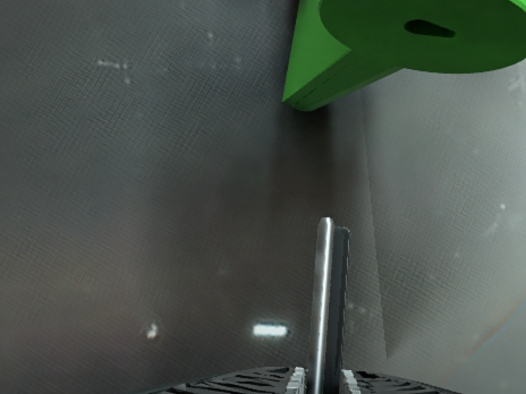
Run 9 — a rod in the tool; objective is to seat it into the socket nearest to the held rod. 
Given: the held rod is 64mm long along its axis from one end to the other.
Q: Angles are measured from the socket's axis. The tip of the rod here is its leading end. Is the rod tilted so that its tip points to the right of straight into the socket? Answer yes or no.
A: no
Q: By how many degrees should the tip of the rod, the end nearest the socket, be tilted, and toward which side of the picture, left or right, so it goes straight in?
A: 4.6° to the right
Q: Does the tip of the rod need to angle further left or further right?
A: Further right
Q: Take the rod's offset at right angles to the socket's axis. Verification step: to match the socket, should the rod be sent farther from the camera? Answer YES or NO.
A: NO
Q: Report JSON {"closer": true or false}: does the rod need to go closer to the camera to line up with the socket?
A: {"closer": true}
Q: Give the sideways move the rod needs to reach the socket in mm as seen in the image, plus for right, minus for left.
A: +10.2 mm
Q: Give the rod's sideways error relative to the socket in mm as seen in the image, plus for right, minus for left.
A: -10.2 mm
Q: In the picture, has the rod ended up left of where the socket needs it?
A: Yes
